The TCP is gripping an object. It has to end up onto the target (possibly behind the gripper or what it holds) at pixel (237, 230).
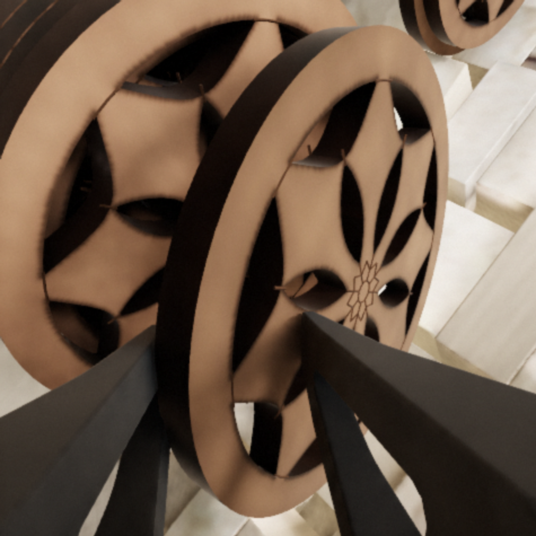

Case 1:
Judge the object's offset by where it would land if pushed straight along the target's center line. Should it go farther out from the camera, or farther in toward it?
Farther in toward the camera, 16.2 mm.

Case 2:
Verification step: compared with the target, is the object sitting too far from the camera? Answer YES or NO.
YES

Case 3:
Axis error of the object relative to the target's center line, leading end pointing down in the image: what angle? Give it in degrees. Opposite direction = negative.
16

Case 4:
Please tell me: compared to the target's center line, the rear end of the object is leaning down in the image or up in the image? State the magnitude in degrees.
16 deg up

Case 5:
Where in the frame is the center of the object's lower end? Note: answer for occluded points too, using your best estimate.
(335, 283)

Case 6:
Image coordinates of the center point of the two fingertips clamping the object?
(236, 340)

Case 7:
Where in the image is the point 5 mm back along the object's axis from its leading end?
(349, 287)

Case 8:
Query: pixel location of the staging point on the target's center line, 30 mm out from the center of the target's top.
(307, 280)

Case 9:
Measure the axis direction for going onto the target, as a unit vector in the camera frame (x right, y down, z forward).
[-0.70, -0.53, 0.48]

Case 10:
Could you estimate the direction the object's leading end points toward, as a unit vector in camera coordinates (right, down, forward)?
[-0.81, -0.27, 0.53]

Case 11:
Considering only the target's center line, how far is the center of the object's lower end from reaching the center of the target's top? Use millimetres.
30.0 mm

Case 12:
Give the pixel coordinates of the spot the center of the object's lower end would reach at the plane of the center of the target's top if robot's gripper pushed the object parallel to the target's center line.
(269, 237)

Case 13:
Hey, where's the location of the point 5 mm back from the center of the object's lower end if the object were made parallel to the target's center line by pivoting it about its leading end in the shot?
(347, 291)

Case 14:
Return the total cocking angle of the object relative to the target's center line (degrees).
16
